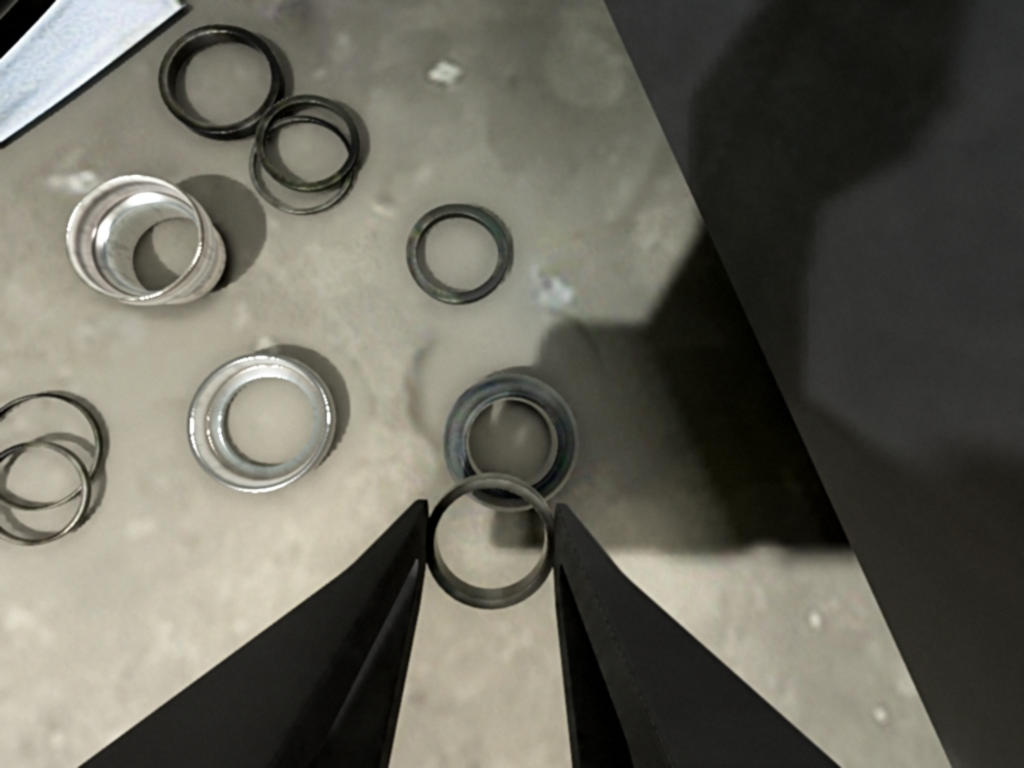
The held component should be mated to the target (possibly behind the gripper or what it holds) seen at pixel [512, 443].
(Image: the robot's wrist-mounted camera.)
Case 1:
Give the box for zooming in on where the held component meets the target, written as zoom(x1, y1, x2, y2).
zoom(250, 338, 680, 768)
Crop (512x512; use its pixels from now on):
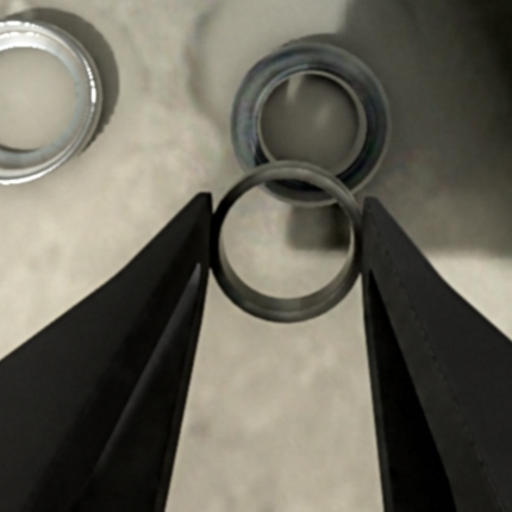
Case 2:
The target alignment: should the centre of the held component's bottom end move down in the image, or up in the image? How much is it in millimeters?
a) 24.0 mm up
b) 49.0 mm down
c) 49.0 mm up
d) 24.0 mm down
a
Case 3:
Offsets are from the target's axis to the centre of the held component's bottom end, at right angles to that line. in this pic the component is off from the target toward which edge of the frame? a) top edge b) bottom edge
b
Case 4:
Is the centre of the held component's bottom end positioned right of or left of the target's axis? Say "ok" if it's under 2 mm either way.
Left
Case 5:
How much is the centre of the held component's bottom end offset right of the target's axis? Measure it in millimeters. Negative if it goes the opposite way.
-6.8
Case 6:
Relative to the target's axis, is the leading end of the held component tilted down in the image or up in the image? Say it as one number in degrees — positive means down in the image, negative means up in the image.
-7
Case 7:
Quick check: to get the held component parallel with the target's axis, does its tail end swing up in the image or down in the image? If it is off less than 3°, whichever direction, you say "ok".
Up
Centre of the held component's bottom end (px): (287, 234)
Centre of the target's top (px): (312, 125)
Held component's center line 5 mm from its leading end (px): (286, 244)
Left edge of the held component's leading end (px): (211, 235)
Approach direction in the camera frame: [-0.05, 0.08, 0.99]
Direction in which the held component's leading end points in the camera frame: [-0.02, -0.03, 1.00]
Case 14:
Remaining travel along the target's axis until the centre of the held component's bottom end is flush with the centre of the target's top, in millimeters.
Can't tell exactly from nearly end-on: probably 14 to 28 mm. A look from the side would settle it.
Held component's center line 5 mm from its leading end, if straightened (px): (287, 241)
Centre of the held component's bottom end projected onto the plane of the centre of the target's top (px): (287, 216)
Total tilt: 7°
